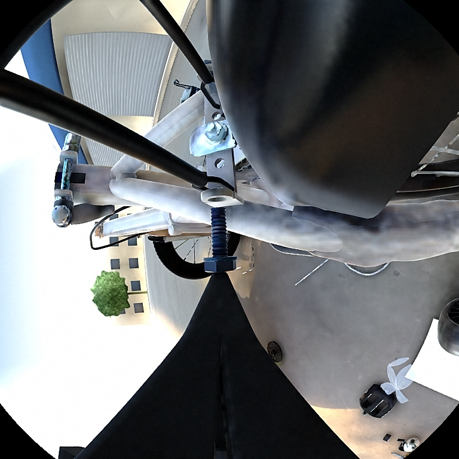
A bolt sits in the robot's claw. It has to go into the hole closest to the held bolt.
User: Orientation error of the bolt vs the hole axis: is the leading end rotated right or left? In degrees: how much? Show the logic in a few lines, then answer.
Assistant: Leading end at (218, 209)
20 mm back along its center line: (220, 265)
If it were straight, that would be at (221, 265)
The difference has a component of 0.6 px left
At about 2.86 px/mm, that's 0.6 / 2.86 = 0.2 mm
Its tail end leans asin(0.2 / 20) = 1° that way, so its leading end points right
Answer: right, 1°
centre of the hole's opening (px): (217, 199)
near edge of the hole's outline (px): (217, 197)
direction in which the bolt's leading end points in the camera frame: [-0.05, -0.99, 0.12]
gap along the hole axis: 4.3 mm
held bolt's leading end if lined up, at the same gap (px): (217, 210)
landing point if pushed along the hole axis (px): (217, 197)
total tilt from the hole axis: 2°
